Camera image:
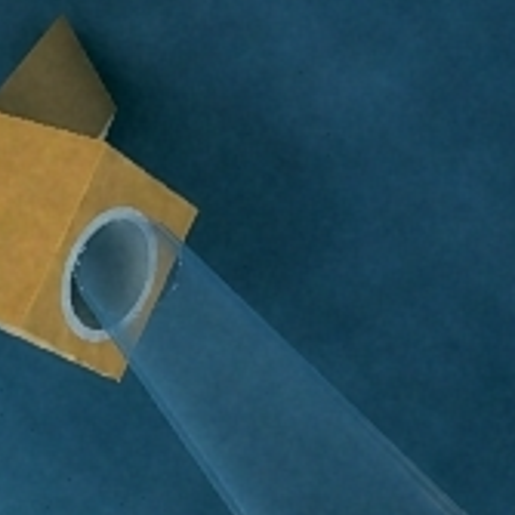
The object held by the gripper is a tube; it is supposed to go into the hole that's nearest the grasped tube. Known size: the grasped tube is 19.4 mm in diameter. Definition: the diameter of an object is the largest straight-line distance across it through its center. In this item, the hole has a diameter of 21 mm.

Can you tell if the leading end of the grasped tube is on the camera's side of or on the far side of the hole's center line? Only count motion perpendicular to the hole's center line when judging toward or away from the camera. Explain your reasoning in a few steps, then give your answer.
Leading end at (128, 266), hole at (110, 274)
Gap along the axis ≈ 5.8 mm
Pushed straight in, it lands at (103, 257)
Its miss has a component of 12.4 px towards the camera
Scale that way ≈ 3.52 px/mm
Offset = 12.4 / 3.52 = 3.5 mm
Answer: Camera's side
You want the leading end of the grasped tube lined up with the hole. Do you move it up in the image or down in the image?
Down
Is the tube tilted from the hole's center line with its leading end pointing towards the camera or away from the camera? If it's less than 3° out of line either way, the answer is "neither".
Away
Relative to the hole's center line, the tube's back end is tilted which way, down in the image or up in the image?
Down
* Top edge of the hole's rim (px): (130, 220)
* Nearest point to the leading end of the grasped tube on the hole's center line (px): (135, 283)
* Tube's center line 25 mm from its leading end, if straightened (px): (247, 309)
